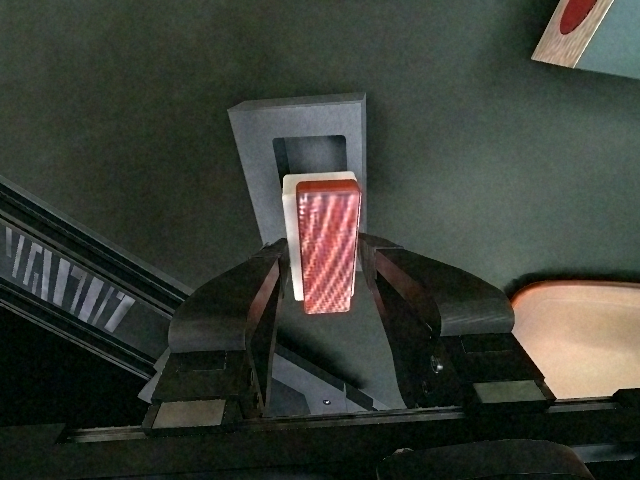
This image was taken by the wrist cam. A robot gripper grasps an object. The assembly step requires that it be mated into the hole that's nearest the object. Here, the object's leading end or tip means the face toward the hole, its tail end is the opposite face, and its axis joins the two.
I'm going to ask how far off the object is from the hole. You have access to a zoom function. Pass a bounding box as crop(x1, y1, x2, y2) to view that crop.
crop(180, 70, 470, 360)
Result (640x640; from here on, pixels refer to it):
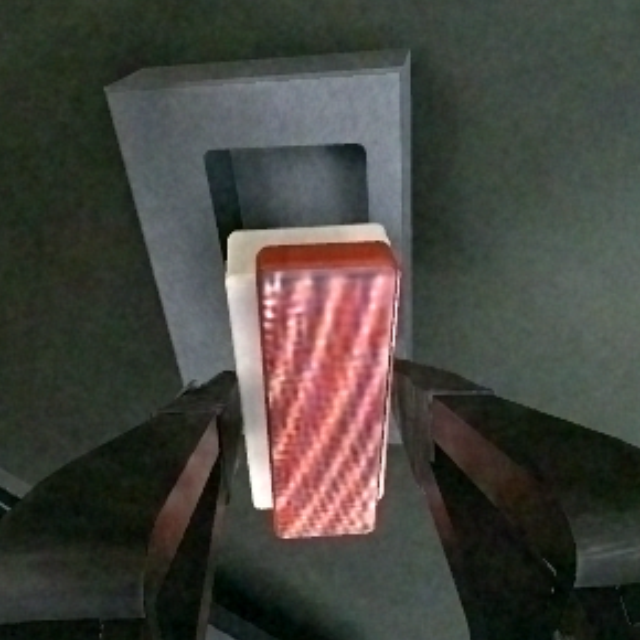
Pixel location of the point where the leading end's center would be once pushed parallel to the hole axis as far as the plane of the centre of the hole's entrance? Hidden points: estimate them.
(316, 334)
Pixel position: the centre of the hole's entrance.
(299, 293)
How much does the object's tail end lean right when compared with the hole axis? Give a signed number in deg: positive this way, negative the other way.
16
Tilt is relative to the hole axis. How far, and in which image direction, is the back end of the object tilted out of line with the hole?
16° to the right
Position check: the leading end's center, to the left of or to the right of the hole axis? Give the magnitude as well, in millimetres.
Right, 8.0 mm
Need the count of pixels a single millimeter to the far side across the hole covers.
3.4
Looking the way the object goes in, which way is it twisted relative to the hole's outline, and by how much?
Clockwise, 5°
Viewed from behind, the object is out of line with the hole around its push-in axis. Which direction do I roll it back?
Counterclockwise
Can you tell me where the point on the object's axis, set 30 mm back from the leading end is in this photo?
(320, 436)
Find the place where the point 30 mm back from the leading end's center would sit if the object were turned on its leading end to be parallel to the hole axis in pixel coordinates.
(281, 430)
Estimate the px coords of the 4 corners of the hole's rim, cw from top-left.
(201, 149), (365, 142), (377, 409), (250, 403)
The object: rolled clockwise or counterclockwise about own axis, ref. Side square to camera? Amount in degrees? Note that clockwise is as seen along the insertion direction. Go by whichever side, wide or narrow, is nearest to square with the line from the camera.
Clockwise, 4 deg
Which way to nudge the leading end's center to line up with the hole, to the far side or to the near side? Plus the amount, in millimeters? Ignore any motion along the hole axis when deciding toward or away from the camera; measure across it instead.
Near side, 9.7 mm
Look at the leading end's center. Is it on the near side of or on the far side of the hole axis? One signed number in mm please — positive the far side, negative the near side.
9.7
